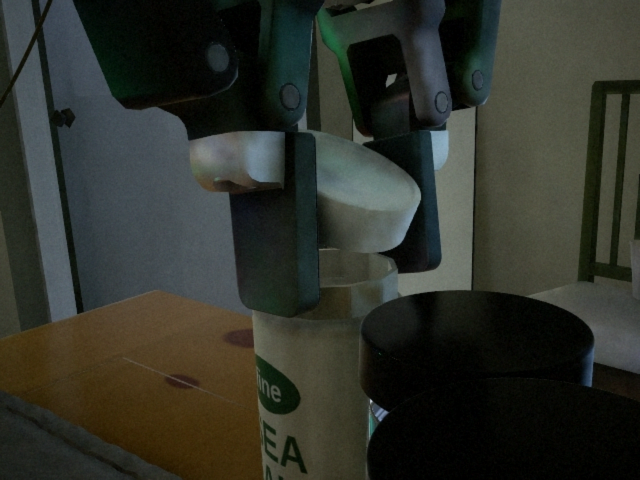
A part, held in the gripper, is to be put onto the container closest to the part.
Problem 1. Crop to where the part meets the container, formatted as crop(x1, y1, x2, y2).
crop(200, 130, 430, 360)
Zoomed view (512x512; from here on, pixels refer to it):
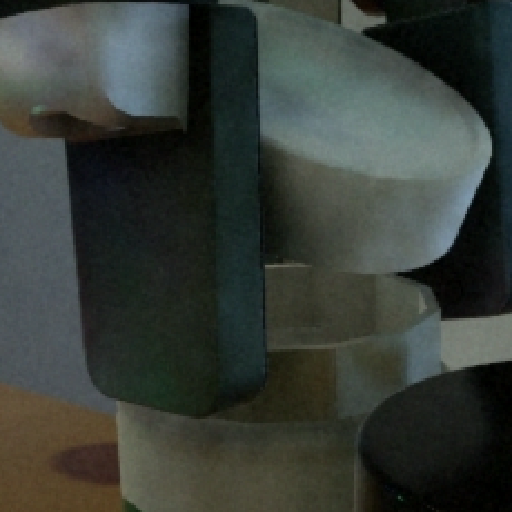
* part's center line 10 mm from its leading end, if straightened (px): (280, 83)
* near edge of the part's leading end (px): (267, 257)
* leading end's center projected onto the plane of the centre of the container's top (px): (286, 302)
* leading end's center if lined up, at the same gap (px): (280, 171)
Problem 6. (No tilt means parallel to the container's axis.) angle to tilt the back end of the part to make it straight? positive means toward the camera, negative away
-15°
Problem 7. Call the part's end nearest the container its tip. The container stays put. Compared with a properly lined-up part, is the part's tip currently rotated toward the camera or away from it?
The tip is rotated 15° away from the camera.
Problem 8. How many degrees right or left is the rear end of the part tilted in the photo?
20° right.
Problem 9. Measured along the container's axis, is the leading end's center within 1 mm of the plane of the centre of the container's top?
no
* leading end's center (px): (282, 171)
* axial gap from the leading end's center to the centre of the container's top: 16 mm
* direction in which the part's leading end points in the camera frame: [-0.31, 0.83, 0.46]
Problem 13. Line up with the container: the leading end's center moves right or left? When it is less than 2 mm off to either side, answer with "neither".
neither
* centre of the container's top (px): (284, 302)
